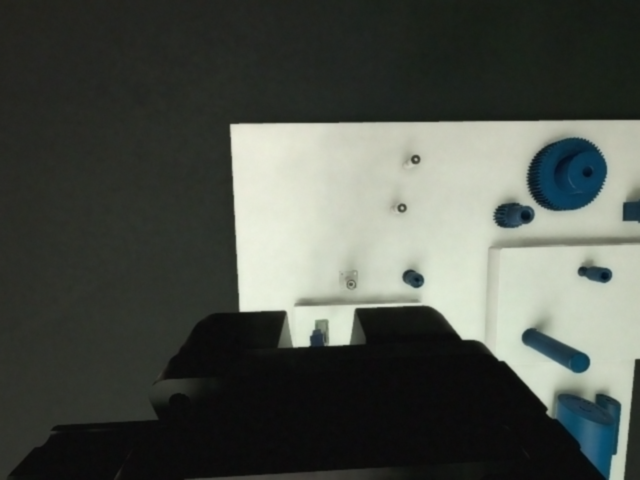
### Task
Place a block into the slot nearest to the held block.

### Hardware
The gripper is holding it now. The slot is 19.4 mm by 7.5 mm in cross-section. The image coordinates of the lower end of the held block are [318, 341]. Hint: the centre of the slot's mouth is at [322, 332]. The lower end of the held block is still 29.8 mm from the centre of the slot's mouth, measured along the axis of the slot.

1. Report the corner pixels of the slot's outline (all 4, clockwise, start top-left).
[317, 322], [326, 321], [326, 342], [318, 342]

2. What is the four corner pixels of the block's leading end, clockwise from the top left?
[312, 330], [320, 328], [324, 351], [316, 353]

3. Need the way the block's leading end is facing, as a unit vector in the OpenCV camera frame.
[-0.02, -0.06, 1.00]

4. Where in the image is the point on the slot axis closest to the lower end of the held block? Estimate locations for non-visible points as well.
[323, 352]

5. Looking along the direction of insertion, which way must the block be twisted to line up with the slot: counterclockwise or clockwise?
clockwise

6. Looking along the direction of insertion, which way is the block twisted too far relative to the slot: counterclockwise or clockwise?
counterclockwise

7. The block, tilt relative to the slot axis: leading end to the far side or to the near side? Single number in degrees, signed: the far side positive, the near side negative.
0.9

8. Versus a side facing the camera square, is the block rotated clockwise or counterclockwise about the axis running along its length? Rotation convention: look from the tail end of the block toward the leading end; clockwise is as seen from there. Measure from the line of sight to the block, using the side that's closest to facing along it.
counterclockwise

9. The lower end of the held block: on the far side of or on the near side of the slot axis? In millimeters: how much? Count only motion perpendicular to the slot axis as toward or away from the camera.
9 mm to the near side

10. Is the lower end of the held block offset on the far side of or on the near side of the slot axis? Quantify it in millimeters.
9 mm to the near side

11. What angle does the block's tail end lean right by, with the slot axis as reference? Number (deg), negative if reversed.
-0.3

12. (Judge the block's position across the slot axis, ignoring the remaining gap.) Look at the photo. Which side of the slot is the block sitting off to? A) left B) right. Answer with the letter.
A

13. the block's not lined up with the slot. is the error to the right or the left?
to the left

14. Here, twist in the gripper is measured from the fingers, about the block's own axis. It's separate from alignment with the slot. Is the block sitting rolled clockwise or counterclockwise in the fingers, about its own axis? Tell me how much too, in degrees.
8.4° counterclockwise
